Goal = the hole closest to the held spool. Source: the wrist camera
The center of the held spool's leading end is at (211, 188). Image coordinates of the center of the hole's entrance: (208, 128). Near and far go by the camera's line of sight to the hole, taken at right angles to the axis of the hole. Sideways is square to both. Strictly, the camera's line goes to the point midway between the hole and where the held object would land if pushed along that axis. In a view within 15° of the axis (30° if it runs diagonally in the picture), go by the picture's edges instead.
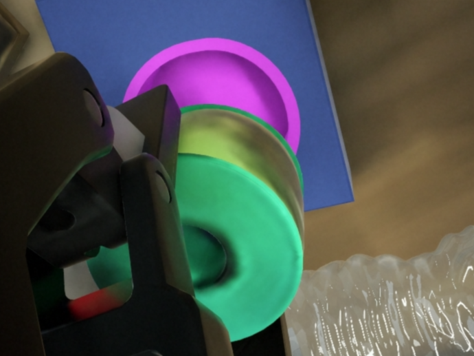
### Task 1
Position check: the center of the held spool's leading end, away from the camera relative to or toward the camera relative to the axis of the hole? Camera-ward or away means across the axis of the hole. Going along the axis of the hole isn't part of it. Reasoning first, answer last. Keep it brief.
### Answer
Leading end at (211, 188), hole at (208, 128)
Gap along the axis ≈ 36.3 mm
Pushed straight in, it lands at (229, 145)
Its miss has a component of 6.5 px away from the camera
Scale that way ≈ 2.91 px/mm
Offset = 6.5 / 2.91 = 2.2 mm
Answer: away
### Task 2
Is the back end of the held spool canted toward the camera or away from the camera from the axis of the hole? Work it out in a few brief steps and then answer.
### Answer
Leading end at (211, 188)
30 mm back along its center line: (189, 245)
If it were straight, that would be at (189, 240)
The difference has a component of 4.5 px away from the camera
At about 3.82 px/mm, that's 4.5 / 3.82 = 1.2 mm
Its back end leans asin(1.2 / 30) = 2° that way, so its leading end points toward the camera
Answer: away
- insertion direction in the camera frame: [0.16, -0.40, 0.90]
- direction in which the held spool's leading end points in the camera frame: [0.16, -0.43, 0.89]
